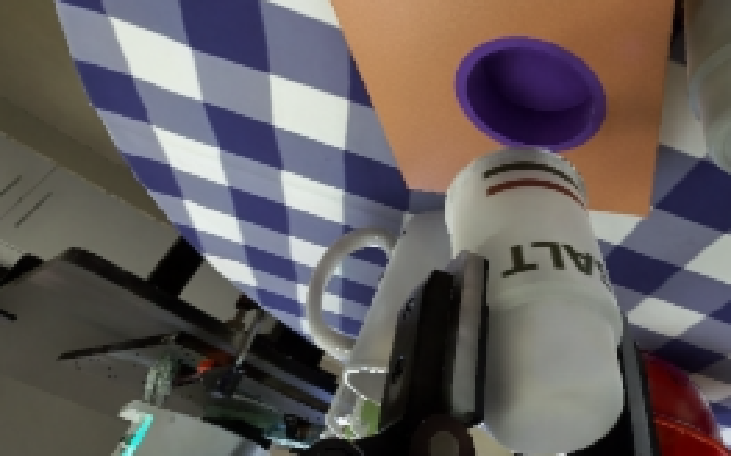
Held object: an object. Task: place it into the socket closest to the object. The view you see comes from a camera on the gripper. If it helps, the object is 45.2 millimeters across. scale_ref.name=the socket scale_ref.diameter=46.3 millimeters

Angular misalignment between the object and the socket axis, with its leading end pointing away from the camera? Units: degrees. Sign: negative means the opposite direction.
20
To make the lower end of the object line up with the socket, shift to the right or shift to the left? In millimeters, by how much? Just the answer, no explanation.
left, 5.8 mm
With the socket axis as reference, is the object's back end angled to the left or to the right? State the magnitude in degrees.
right, 16 deg
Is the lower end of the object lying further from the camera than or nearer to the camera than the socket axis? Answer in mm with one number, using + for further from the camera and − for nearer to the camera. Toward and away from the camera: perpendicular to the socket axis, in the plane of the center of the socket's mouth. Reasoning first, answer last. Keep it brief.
Leading end at (516, 204), socket at (528, 100)
Gap along the axis ≈ 37.8 mm
Pushed straight in, it lands at (539, 121)
Its miss has a component of 17.0 px further from the camera
Scale that way ≈ 1.95 px/mm
Offset = 17.0 / 1.95 = 8.7 mm
Answer: 8.7
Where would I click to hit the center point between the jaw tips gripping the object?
(528, 290)
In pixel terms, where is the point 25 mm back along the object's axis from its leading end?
(526, 260)
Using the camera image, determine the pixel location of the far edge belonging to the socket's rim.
(517, 142)
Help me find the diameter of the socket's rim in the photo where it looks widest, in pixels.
131 px
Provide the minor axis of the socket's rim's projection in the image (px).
94 px
